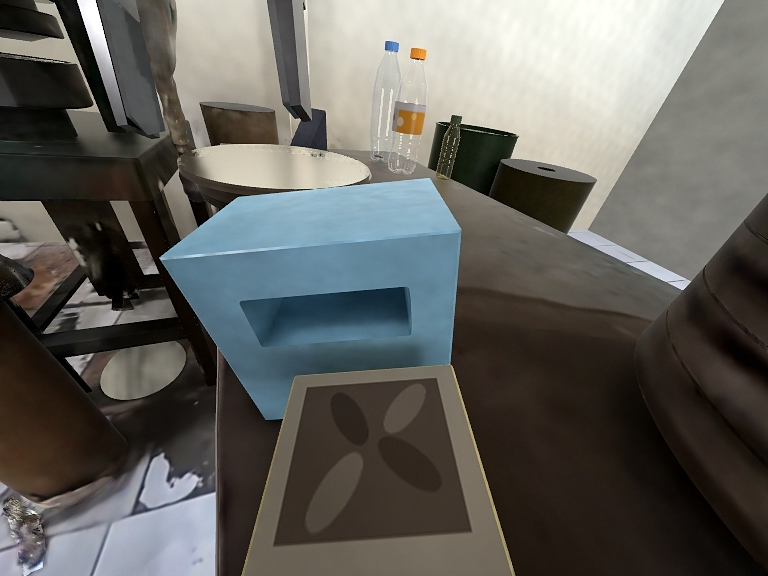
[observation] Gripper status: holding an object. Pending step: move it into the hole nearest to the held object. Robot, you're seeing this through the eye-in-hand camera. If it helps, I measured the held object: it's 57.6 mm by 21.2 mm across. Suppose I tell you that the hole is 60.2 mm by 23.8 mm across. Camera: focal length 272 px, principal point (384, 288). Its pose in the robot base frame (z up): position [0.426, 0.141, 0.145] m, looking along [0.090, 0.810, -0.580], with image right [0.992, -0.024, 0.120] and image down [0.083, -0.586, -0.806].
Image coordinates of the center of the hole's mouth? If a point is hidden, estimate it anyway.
(330, 319)

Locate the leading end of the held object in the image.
(375, 385)

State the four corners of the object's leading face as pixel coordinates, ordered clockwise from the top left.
(293, 374), (452, 362), (448, 396), (307, 406)

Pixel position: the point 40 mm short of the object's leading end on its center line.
(377, 519)

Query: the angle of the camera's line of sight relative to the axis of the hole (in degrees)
43°

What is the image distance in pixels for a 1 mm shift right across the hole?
2.7

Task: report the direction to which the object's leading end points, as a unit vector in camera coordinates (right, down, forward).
[-0.04, -0.59, 0.81]

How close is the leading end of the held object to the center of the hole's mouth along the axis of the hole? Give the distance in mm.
13.0 mm

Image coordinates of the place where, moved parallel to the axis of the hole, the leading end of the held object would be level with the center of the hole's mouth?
(375, 358)

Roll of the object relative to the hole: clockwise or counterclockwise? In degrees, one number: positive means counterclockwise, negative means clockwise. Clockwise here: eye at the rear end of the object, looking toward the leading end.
-2

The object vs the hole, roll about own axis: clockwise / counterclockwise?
Clockwise

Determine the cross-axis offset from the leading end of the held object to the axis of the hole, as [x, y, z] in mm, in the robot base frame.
[-18.9, 0.0, 20.6]

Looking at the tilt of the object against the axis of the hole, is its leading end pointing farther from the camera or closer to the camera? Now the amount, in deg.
0°

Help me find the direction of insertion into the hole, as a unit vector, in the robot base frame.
[0.00, 1.00, 0.00]

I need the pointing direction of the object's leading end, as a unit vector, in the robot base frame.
[-0.02, 1.00, 0.00]

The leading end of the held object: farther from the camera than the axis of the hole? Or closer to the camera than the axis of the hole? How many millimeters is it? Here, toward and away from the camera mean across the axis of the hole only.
Farther, 20.6 mm

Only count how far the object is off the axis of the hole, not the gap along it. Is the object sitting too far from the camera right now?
Yes

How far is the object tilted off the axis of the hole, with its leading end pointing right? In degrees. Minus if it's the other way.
-1

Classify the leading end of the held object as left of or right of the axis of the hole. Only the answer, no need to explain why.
Right

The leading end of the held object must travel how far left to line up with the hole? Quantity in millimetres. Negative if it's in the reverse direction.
+19.0

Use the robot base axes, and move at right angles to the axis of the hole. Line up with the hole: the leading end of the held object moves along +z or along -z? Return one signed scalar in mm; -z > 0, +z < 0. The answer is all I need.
-20.6

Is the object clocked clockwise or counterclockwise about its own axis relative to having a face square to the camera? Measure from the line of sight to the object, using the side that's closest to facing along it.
Counterclockwise
